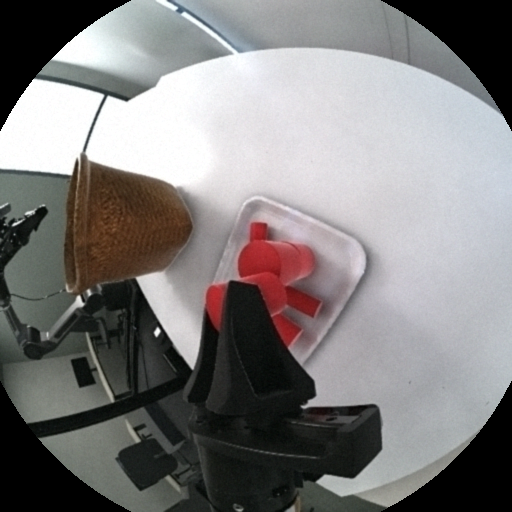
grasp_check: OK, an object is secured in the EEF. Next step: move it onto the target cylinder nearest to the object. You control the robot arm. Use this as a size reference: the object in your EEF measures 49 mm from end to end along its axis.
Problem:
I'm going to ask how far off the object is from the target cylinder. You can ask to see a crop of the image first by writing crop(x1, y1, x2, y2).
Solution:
crop(170, 180, 350, 360)
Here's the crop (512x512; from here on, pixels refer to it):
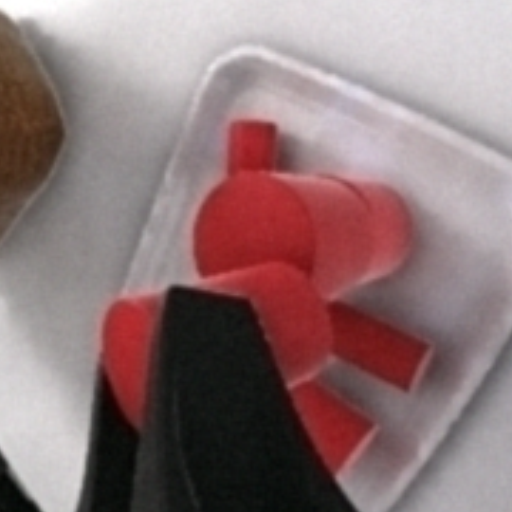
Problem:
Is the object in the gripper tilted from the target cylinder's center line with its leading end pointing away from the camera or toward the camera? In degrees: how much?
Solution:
Toward, 15°
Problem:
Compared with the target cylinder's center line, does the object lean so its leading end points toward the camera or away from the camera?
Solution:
Toward
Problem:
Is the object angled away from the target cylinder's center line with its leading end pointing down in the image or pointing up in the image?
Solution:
Up
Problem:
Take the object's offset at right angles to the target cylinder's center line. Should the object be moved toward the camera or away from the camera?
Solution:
away from the camera
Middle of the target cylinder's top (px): (248, 245)
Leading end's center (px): (284, 322)
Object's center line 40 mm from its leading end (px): (169, 362)
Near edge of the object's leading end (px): (330, 316)
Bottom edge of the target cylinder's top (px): (264, 318)
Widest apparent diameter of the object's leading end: 122 px
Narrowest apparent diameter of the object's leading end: 84 px
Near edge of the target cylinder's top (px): (313, 228)
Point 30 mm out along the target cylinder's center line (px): (184, 251)
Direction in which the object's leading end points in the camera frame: [0.74, -0.12, 0.67]
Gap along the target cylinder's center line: 5.4 mm
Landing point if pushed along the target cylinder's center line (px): (294, 319)
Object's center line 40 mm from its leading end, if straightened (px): (195, 352)
